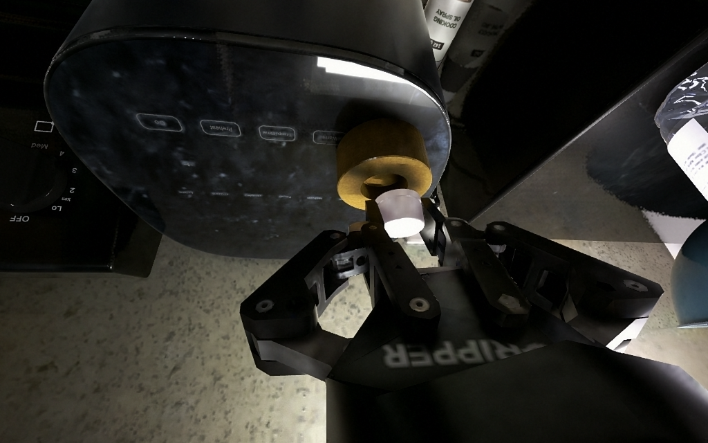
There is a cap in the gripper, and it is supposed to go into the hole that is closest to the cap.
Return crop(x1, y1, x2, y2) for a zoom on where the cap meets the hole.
crop(350, 120, 490, 260)
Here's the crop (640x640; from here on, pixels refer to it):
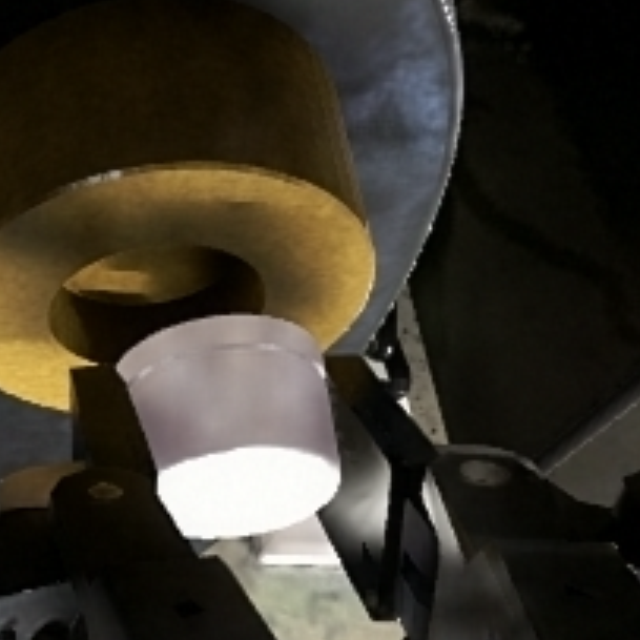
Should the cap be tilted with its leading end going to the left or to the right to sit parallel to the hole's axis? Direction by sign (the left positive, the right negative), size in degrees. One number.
0
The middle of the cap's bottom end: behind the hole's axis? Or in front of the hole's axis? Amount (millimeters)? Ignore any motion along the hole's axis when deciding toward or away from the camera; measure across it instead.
behind, 2.8 mm
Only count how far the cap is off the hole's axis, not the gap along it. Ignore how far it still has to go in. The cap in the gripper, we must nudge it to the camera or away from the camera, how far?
To the camera, 2.8 mm.
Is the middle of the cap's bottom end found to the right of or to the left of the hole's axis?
right
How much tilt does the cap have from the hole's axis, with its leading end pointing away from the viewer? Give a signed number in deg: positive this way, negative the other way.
-1
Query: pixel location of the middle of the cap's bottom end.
x=216, y=370
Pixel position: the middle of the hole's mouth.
x=156, y=311
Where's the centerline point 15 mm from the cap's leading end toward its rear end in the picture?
x=230, y=466
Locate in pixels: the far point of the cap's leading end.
x=220, y=417
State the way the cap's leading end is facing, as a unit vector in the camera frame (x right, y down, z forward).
[-0.05, -0.90, 0.44]
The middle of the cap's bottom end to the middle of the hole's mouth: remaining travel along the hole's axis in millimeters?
9.5 mm
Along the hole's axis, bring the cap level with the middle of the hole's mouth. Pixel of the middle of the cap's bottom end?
x=207, y=314
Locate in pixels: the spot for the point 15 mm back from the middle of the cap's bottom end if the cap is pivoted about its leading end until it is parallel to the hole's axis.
x=230, y=465
